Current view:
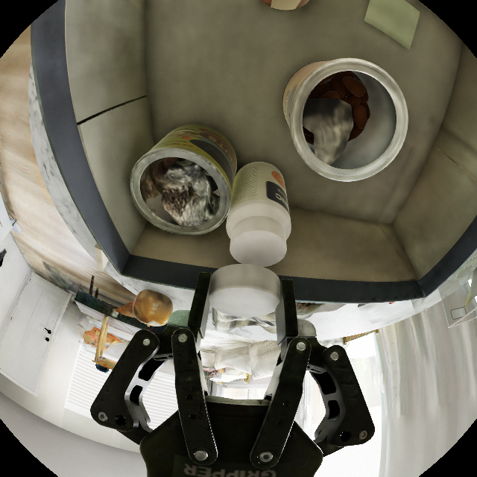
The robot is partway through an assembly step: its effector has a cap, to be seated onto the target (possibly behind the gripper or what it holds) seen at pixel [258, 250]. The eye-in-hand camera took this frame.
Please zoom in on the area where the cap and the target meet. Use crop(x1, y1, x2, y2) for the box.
crop(160, 190, 310, 340)
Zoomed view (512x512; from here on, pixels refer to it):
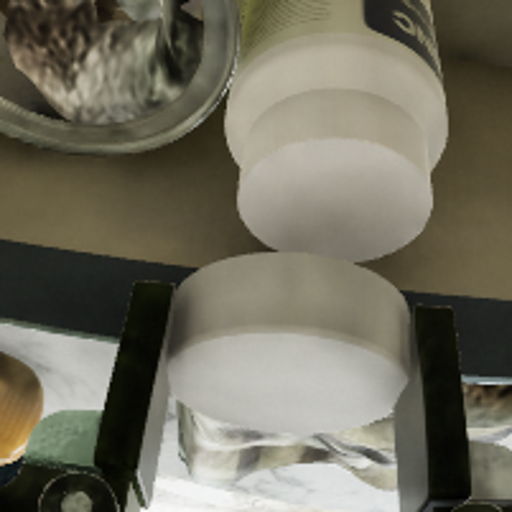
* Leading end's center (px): (289, 319)
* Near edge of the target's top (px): (339, 137)
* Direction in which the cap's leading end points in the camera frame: [0.08, -0.73, 0.67]
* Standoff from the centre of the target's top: 23.1 mm
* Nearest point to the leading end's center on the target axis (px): (331, 301)
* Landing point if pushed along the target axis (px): (296, 228)

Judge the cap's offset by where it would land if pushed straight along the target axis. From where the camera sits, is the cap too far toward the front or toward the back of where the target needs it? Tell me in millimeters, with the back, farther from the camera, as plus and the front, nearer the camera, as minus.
+7.5 mm

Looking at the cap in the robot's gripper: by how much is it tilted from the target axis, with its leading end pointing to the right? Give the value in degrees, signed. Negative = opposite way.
-0.3
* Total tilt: 0.7°
